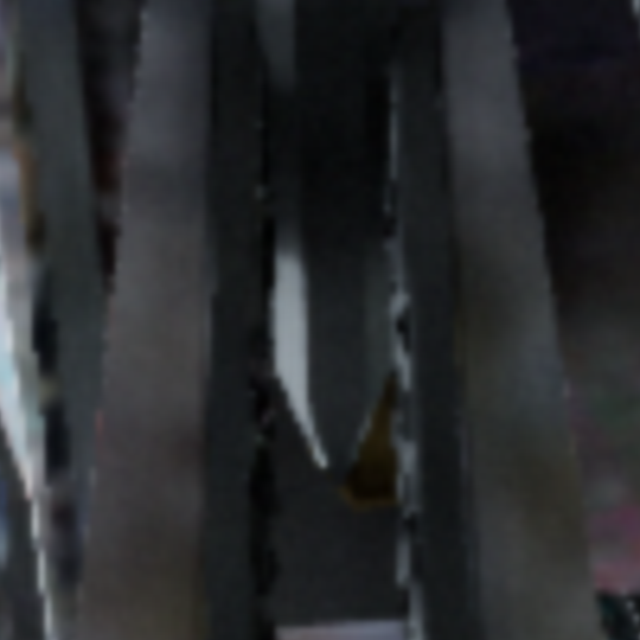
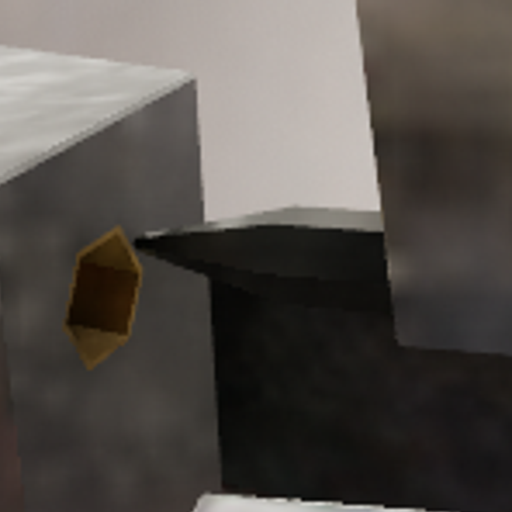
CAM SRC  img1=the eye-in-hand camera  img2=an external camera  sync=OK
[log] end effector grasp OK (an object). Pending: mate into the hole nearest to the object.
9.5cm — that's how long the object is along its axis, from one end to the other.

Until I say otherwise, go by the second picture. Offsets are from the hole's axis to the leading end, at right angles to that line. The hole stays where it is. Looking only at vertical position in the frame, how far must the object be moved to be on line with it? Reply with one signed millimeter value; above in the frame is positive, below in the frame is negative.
-5 mm
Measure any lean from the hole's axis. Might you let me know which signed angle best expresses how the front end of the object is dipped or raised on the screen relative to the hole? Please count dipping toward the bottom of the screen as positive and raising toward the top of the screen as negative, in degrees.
+5°
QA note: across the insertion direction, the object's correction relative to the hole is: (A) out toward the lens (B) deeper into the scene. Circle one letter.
A
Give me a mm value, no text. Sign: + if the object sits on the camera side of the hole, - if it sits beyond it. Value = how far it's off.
-2
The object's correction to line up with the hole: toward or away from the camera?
Toward
